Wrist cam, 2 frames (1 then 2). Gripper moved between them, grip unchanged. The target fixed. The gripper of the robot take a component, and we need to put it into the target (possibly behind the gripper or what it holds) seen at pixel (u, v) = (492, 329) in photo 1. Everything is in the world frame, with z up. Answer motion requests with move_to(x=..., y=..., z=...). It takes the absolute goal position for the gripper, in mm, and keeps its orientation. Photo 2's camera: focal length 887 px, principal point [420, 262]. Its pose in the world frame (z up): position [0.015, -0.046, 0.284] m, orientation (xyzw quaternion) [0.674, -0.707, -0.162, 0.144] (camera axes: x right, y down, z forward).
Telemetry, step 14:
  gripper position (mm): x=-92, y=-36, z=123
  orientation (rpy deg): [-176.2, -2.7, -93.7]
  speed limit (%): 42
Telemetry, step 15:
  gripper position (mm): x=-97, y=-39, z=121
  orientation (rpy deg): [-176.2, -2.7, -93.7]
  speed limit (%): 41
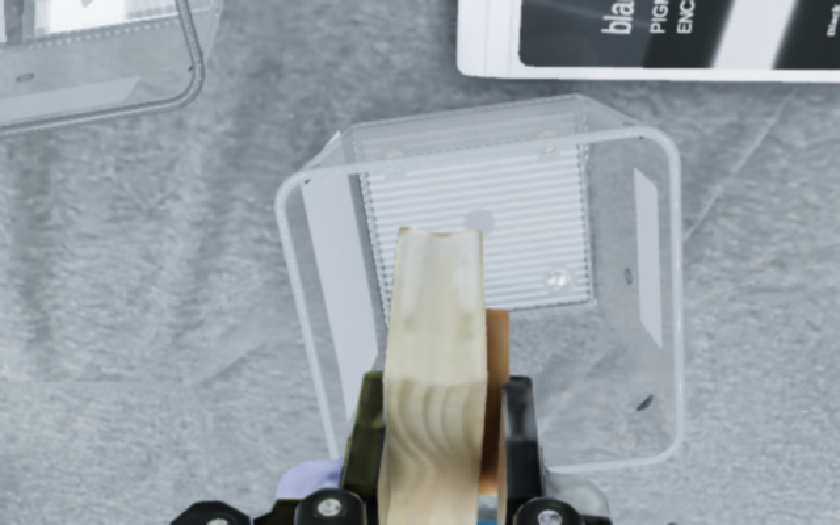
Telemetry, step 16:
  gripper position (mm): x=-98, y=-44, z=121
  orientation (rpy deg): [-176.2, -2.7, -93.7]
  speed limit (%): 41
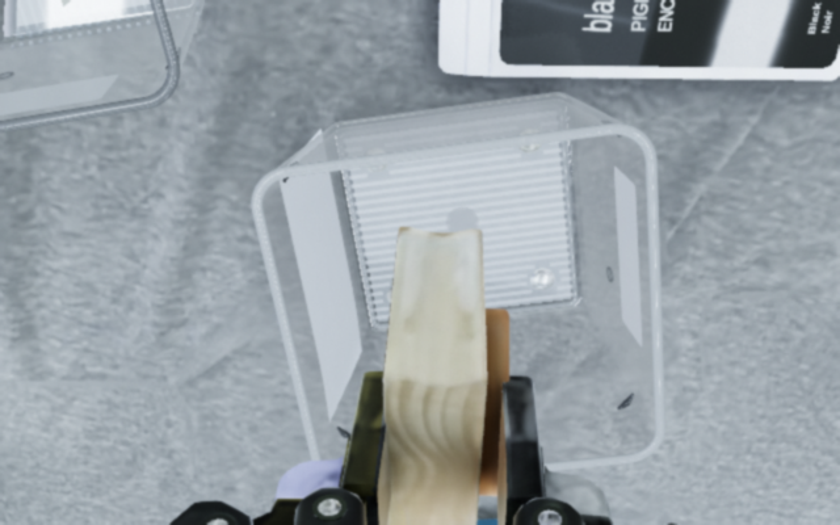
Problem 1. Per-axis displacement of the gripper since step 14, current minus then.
x=-6, y=-8, z=-2
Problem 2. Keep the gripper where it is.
move_to(x=-98, y=-44, z=121)
